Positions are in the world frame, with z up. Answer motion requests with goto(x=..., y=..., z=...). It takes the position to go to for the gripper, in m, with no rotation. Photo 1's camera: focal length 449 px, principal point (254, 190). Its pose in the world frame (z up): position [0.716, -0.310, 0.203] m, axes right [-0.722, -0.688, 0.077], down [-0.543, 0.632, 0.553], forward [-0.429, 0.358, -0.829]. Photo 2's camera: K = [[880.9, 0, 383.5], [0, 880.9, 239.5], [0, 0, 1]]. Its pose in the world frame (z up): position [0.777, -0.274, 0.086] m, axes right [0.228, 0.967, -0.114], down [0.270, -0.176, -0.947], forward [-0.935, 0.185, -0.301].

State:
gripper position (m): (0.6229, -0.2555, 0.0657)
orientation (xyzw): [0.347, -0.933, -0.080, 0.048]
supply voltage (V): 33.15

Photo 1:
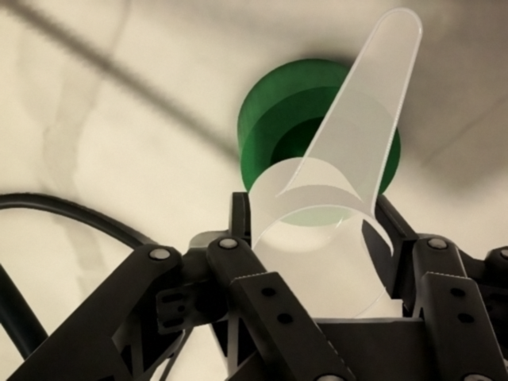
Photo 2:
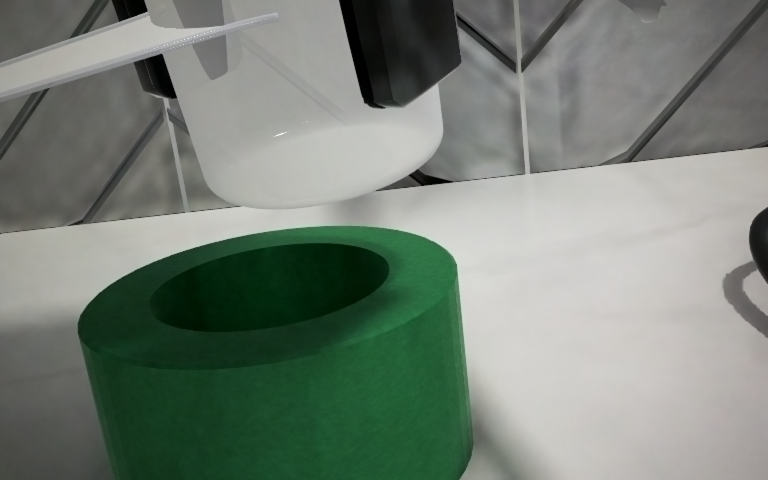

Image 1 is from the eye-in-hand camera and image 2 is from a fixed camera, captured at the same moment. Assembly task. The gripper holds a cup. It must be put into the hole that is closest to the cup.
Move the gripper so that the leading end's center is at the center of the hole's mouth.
goto(x=0.6168, y=-0.2689, z=0.0428)
